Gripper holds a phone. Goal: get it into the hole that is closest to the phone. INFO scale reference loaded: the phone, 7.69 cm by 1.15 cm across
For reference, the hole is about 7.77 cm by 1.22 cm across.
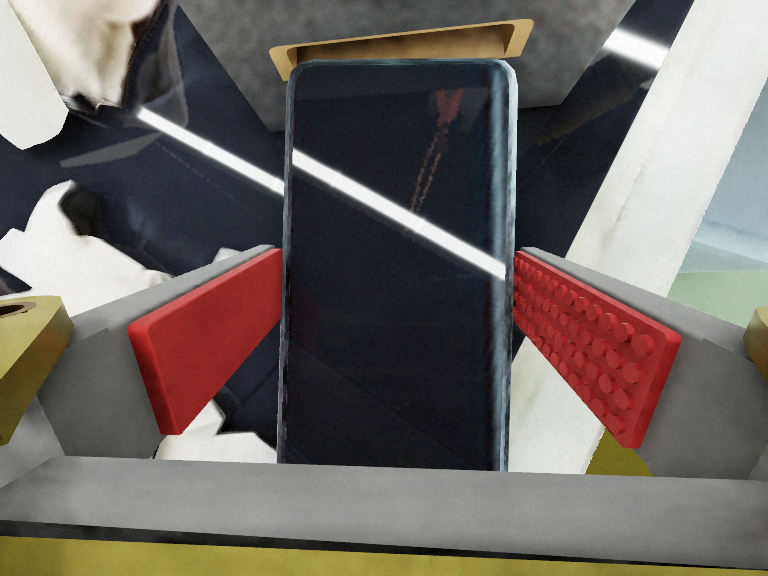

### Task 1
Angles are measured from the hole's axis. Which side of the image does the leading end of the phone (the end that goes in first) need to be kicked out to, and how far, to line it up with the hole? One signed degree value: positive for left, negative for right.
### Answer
4.6°
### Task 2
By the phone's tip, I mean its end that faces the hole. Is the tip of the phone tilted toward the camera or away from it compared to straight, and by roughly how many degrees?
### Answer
Toward the camera, 3.3°
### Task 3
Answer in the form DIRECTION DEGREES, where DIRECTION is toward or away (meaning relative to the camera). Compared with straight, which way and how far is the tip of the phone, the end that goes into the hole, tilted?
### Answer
toward 3.3
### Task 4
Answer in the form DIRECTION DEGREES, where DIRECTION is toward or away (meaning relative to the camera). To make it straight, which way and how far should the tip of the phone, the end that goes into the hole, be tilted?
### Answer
away 3.3
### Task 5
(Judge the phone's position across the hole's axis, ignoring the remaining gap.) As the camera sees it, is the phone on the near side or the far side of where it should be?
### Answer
the near side
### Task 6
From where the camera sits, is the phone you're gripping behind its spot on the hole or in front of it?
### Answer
In front
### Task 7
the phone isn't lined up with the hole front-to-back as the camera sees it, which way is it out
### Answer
forward, toward the camera
